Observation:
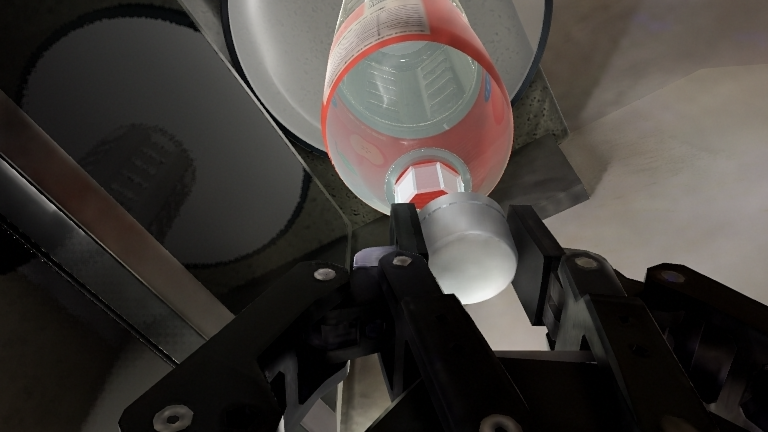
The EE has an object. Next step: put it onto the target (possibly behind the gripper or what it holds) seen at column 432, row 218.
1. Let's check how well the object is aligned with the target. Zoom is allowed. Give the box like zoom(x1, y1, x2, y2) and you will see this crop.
zoom(380, 120, 590, 330)
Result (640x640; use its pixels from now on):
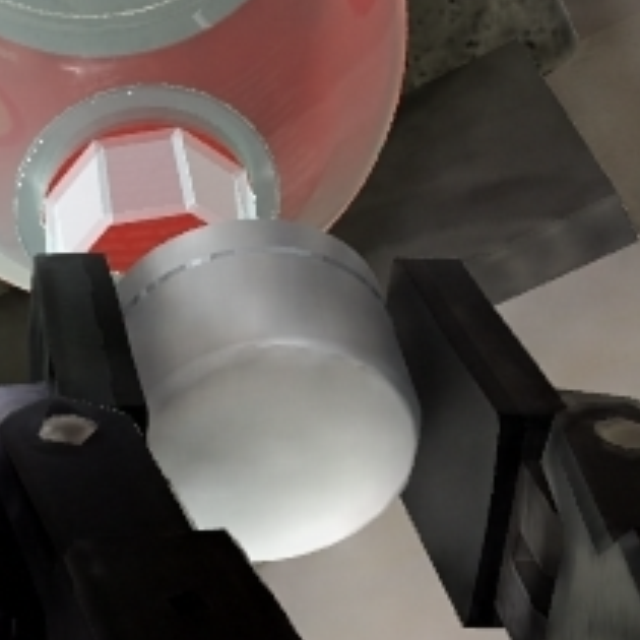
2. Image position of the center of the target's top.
(160, 300)
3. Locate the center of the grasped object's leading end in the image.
(239, 333)
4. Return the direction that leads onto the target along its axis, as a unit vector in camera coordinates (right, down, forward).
[-0.01, -0.55, 0.83]
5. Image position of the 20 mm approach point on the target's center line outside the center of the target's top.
(177, 410)
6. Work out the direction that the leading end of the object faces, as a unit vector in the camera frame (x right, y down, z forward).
[-0.04, -0.62, 0.78]
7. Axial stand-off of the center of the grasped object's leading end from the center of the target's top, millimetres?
7 mm
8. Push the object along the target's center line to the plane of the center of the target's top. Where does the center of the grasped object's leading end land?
(231, 297)
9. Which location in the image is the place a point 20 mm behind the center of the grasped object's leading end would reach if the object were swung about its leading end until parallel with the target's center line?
(265, 451)
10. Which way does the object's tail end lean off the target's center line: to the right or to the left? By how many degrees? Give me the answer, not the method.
Right, 1°
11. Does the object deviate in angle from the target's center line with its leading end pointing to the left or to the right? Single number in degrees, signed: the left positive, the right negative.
1
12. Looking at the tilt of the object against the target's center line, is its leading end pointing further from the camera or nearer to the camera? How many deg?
Nearer, 5°
